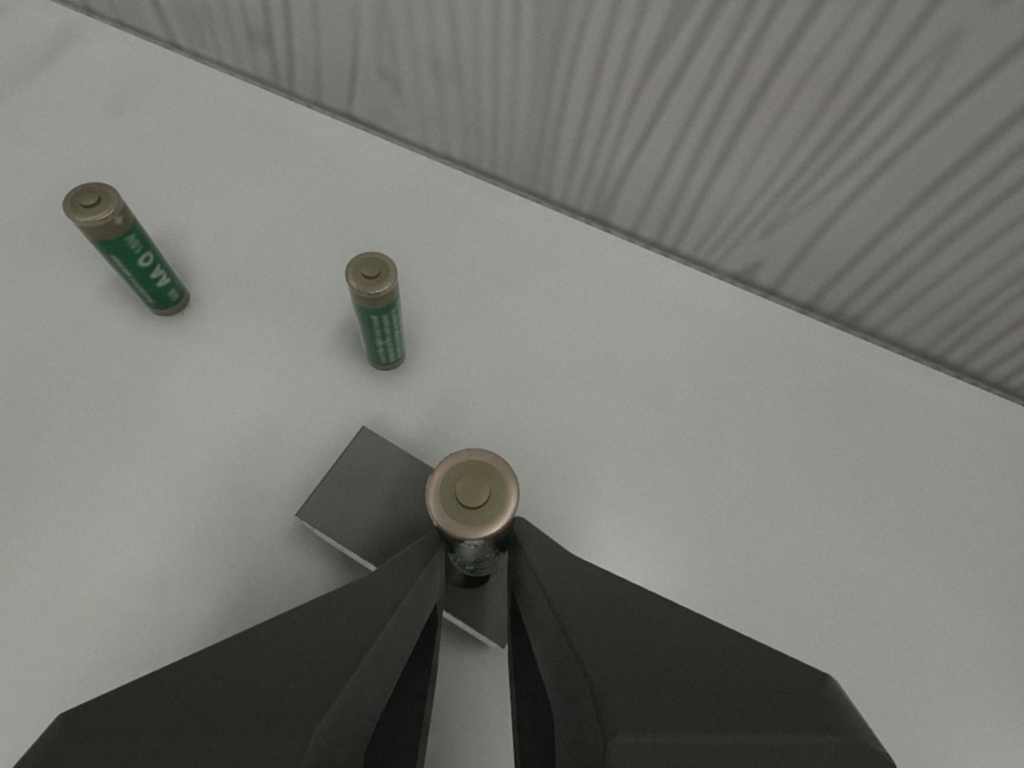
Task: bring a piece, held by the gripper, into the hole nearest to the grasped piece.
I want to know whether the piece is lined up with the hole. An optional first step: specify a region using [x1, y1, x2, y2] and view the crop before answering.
[390, 470, 550, 630]
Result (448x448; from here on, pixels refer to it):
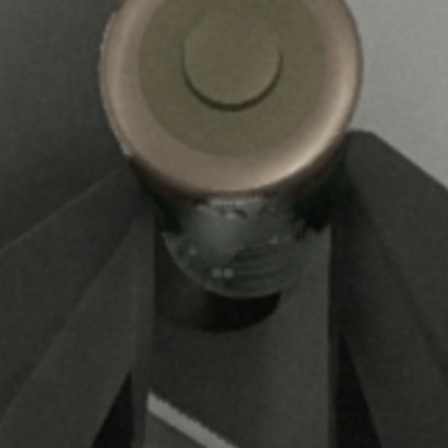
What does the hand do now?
Tilt the piece's top 5° right, pivoting on its lower end. Shift the piece 0.18 cm left. Then guide it straight in.
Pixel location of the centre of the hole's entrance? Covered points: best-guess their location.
(218, 230)
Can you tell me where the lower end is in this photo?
(247, 208)
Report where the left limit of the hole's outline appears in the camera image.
(120, 228)
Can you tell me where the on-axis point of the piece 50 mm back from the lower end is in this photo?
(231, 56)
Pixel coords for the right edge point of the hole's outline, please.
(314, 231)
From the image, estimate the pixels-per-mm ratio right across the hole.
11.3
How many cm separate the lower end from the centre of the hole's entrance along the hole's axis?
Unclear from nearly end-on: about 0.20 to 1.70 cm. A look from the side would settle it.
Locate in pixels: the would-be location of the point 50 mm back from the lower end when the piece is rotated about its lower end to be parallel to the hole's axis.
(309, 64)
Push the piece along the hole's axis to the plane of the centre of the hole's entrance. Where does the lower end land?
(238, 228)
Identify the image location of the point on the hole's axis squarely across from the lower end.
(225, 209)
